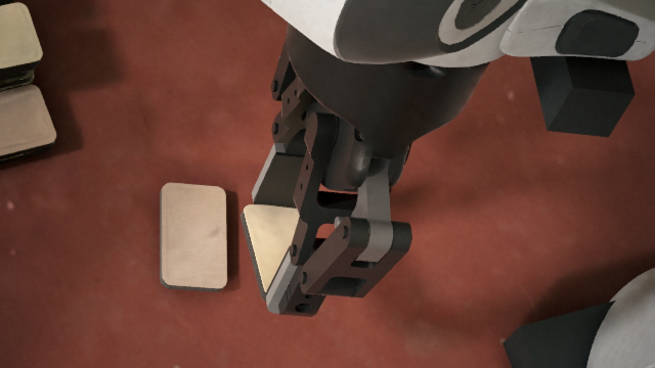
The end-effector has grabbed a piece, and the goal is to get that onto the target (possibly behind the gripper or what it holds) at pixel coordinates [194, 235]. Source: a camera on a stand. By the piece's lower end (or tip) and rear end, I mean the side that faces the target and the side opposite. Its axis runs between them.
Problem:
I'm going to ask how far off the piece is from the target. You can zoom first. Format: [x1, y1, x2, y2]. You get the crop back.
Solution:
[110, 8, 470, 368]
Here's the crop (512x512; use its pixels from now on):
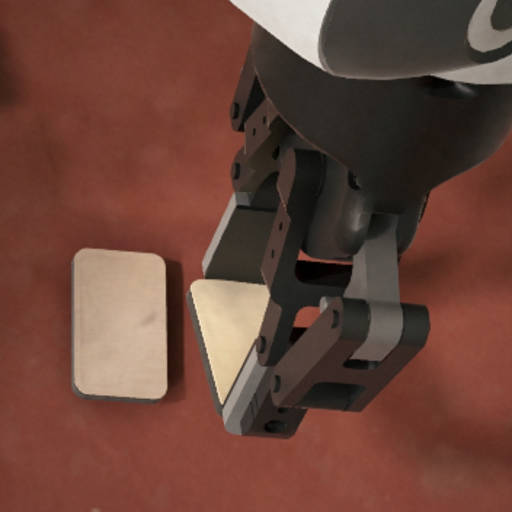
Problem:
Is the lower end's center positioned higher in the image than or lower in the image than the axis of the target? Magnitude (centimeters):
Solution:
Lower, 1.99 cm
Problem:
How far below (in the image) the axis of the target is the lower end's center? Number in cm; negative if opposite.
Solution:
1.99
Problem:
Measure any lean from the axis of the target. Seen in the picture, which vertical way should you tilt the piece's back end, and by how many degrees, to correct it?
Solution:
Down, 16°
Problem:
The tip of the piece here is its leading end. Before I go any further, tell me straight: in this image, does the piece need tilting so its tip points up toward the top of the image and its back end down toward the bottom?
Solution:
Yes
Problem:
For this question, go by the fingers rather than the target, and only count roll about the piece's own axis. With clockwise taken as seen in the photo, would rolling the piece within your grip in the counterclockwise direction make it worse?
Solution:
Yes
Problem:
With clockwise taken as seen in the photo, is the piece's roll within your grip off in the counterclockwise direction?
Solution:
Yes
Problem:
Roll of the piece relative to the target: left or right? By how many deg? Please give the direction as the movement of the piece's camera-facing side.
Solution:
Right, 7°
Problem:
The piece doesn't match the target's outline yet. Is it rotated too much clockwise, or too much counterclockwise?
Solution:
It's rotated too much counterclockwise.
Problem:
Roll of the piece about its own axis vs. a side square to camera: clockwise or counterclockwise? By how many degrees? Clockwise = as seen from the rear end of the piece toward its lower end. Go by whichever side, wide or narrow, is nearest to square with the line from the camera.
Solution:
Counterclockwise, 36°
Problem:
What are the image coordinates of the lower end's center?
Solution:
[245, 354]
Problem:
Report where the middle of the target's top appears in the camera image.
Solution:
[121, 322]
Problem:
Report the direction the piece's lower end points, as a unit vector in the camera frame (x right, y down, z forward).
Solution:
[-0.34, 0.61, 0.72]
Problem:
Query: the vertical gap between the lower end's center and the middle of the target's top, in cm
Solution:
3.35 cm
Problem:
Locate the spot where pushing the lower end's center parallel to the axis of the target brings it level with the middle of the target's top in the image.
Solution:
[216, 393]
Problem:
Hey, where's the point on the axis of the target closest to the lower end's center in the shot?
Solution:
[146, 281]
